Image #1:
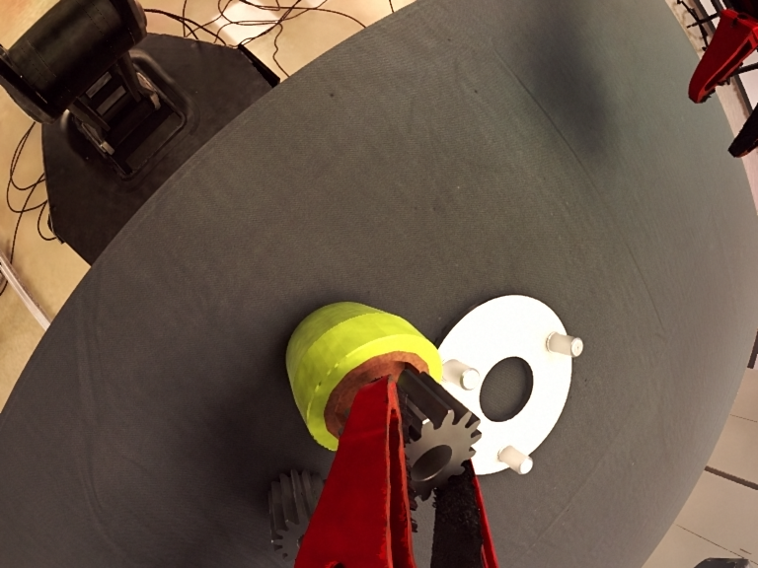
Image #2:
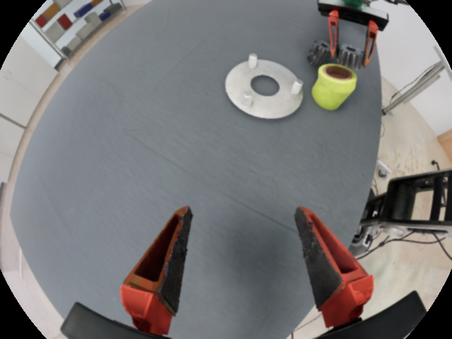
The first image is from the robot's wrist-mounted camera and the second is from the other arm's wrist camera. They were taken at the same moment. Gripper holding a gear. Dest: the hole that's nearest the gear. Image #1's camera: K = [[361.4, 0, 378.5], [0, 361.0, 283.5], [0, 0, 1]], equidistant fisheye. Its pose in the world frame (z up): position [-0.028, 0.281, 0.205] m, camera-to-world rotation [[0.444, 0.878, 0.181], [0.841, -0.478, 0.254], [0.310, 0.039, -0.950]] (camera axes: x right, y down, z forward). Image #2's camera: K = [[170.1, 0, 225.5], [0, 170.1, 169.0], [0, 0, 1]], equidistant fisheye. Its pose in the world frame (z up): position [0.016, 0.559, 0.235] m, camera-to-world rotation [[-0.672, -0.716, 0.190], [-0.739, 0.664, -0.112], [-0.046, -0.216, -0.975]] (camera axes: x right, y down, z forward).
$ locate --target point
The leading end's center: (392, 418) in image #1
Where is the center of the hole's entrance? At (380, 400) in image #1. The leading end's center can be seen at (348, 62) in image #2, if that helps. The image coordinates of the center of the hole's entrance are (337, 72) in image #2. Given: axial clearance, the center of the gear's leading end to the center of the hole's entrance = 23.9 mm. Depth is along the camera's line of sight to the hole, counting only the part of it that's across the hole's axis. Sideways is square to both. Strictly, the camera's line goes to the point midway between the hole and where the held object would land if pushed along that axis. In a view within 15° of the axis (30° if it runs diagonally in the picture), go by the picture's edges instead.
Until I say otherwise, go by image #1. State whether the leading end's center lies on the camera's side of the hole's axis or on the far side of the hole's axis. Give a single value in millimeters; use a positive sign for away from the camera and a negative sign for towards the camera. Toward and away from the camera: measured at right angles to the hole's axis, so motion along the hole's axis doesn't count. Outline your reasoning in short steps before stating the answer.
Image #1: leading end at (392, 418), hole at (380, 400)
Image #2: leading end at (348, 62), hole at (337, 72)
Let g be the gap along the axis, d the offset away from image #1's camera, and s the offset to the right in image #1
s ≈ -0.5 mm
In image #1 it looks 7.8 mm out along the axis: 0.79 g + 0.62 d = 7.8
In image #2 it looks 17.5 mm across the axis (right is positive): -0.97 d - 0.24 s = 17.5
Solving: g = 23.9 mm, d = -17.9 mm
Answer: -17.9
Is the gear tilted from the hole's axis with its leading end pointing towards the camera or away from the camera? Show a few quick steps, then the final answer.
Leading end at (392, 418)
20 mm back along its center line: (422, 453)
If it were straight, that would be at (422, 457)
The difference has a component of 2.3 px towards the camera
At about 1.36 px/mm, that's 2.3 / 1.36 = 1.7 mm
Its rear end leans asin(1.7 / 20) = 5° that way, so its leading end points away from the camera
Answer: away
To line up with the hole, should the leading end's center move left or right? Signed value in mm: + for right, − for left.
0.5
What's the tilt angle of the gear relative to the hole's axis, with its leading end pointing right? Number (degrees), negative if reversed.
-2
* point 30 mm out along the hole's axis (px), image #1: (416, 447)
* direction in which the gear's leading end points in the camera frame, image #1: [-0.47, -0.32, 0.83]
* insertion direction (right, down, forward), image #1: [-0.47, -0.40, 0.79]
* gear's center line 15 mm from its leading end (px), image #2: (350, 54)
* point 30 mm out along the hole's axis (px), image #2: (338, 56)
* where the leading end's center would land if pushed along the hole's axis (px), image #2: (347, 75)
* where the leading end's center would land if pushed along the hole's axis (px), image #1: (363, 379)
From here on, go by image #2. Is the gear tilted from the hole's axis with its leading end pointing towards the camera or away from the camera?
away
